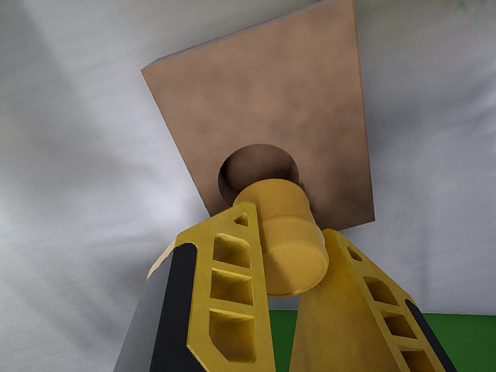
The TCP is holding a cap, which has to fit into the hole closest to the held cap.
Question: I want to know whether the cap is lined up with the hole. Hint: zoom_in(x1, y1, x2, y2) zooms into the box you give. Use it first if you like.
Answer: zoom_in(160, 100, 350, 290)
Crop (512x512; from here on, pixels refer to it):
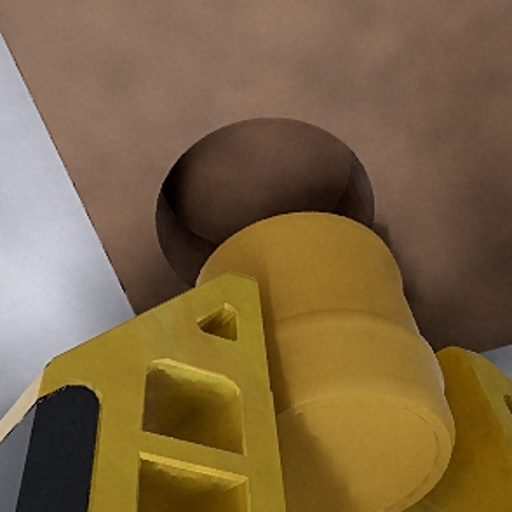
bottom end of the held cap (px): (296, 294)
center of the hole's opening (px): (265, 219)
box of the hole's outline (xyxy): [156, 118, 374, 308]
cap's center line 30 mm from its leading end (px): (333, 444)
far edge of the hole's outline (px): (284, 306)
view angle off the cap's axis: 43 degrees
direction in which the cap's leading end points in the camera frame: [-0.11, -0.61, 0.79]
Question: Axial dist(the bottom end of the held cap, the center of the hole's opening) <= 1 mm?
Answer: no
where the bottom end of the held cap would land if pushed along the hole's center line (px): (288, 261)
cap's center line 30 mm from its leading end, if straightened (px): (326, 427)
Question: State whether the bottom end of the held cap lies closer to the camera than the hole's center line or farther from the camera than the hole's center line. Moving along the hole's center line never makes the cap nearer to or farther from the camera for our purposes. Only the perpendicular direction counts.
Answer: farther
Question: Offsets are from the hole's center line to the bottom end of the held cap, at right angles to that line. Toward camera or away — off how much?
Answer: 9.2 mm away from the camera.
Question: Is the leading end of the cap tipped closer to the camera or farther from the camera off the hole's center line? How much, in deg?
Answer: closer, 7 degrees
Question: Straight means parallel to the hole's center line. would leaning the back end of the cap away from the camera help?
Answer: no
